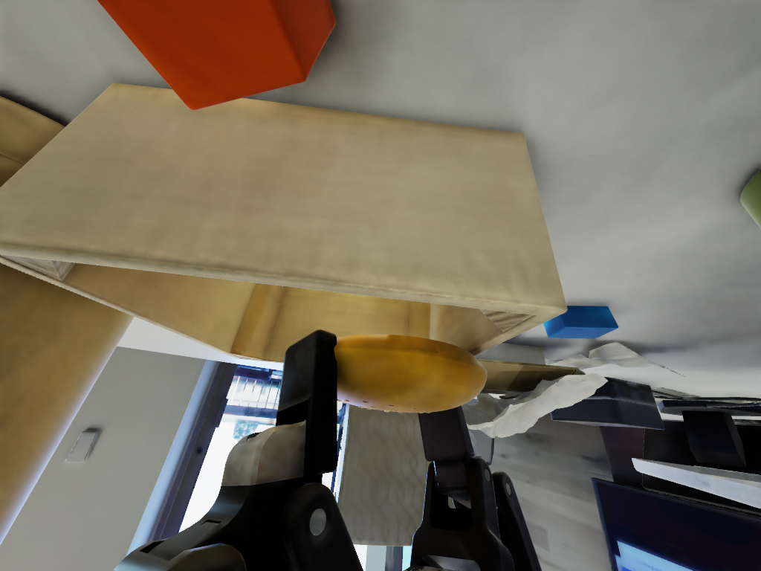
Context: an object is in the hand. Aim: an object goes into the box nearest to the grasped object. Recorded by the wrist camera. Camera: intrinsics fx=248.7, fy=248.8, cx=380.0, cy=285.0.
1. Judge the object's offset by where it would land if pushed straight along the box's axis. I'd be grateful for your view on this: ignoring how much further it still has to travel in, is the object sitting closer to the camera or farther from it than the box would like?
closer

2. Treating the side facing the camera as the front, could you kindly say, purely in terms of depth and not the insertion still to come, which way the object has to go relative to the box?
Toward the back

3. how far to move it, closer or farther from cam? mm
farther, 6.4 mm

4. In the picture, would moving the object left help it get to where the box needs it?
Yes

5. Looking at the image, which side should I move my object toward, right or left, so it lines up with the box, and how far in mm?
Left, 33.6 mm
